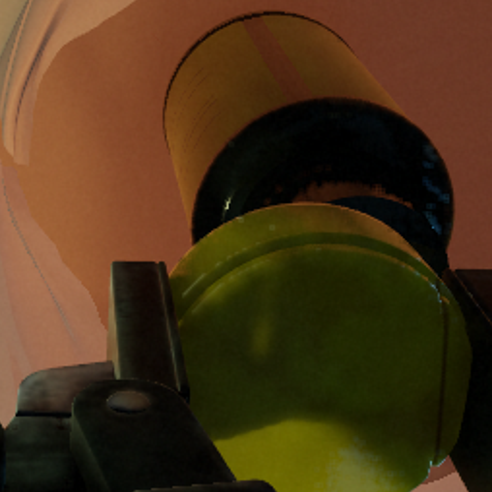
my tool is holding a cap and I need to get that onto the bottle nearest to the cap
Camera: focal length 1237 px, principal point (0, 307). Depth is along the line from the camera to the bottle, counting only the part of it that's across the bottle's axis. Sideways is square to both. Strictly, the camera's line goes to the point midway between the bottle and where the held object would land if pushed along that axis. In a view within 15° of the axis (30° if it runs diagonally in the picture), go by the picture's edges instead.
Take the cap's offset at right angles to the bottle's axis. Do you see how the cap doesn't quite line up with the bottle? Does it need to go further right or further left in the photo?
It needs to go further right.
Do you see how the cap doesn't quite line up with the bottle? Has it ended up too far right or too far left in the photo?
It's ended up too far left.
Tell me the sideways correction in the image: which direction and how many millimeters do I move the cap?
Right, 11 mm
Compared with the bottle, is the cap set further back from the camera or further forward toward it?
Further forward
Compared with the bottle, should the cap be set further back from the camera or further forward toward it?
Further back
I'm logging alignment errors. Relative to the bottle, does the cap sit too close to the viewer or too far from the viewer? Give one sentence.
It sits too close to the viewer.
